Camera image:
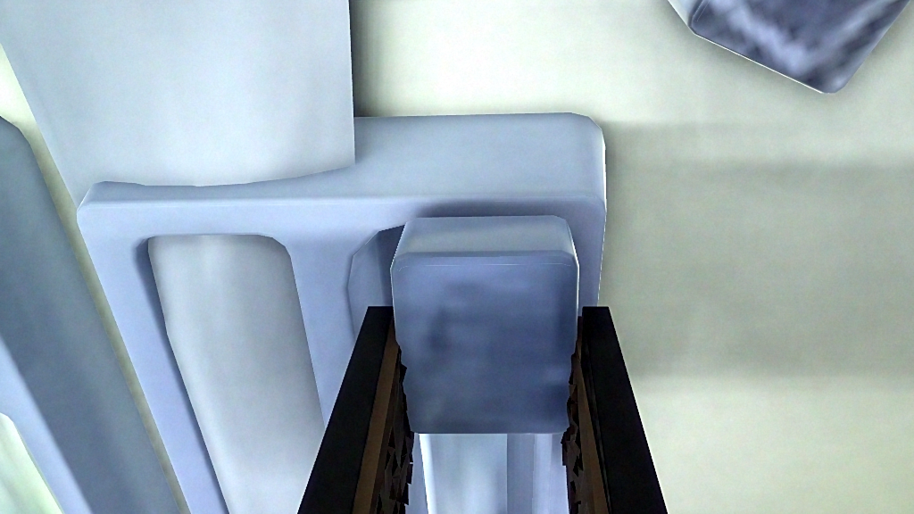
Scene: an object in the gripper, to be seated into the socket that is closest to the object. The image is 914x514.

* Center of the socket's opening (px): (451, 321)
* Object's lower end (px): (487, 300)
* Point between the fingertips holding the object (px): (488, 369)
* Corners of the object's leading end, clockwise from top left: (402, 215), (569, 212), (565, 378), (414, 378)
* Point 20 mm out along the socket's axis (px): (447, 399)
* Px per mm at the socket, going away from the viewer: 4.1
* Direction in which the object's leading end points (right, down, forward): [0.05, -0.39, 0.92]
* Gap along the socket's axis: 5.8 mm
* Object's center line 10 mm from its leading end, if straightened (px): (487, 338)
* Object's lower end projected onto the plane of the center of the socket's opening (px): (487, 280)
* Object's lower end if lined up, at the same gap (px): (450, 341)
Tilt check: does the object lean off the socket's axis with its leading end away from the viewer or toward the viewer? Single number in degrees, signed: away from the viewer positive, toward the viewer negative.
11.3
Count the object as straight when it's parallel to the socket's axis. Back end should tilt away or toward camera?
away
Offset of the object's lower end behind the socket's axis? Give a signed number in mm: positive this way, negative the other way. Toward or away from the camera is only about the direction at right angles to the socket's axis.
-9.8
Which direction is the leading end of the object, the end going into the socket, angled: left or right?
right
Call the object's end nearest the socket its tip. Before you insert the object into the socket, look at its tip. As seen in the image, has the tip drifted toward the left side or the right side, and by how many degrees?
The right side, 1.6 degrees
